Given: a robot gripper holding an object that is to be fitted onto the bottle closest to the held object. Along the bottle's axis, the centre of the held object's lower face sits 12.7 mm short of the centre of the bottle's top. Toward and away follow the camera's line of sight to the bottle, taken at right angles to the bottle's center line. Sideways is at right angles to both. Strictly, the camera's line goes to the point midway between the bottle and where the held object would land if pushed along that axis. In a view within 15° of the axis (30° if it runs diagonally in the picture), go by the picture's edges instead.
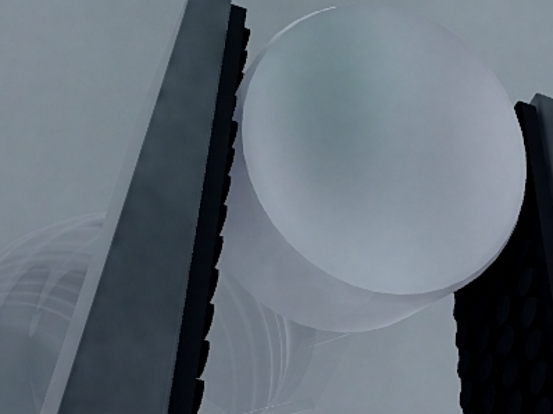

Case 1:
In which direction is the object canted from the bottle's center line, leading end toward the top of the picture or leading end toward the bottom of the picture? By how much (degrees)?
down, 5 deg
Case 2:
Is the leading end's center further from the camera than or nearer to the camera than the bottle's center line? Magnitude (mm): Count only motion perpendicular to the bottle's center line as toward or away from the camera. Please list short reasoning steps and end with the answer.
Leading end at (332, 193), bottle at (249, 310)
Gap along the axis ≈ 12.7 mm
Pushed straight on, it lands at (292, 216)
Its miss has a component of 81.1 px further from the camera
Scale that way ≈ 7.49 px/mm
Offset = 81.1 / 7.49 = 10.8 mm
So: further, 10.8 mm
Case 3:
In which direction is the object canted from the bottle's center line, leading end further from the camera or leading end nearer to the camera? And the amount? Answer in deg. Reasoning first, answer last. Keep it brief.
Leading end at (332, 193)
10 mm back along its center line: (361, 166)
If it were straight, that would be at (367, 171)
The difference has a component of 2.4 px nearer to the camera
At about 7.88 px/mm, that's 2.4 / 7.88 = 0.3 mm
Its tail end leans asin(0.3 / 10) = 2° that way, so its leading end points further from the camera
So: further, 2 deg
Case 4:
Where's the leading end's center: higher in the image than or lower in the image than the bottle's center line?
higher
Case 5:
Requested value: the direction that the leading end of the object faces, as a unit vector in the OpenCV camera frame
[-0.34, 0.42, 0.84]
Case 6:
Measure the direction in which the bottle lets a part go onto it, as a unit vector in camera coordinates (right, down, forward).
[-0.41, 0.36, 0.84]
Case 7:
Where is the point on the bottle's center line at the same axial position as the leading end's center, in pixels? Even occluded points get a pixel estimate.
(287, 293)
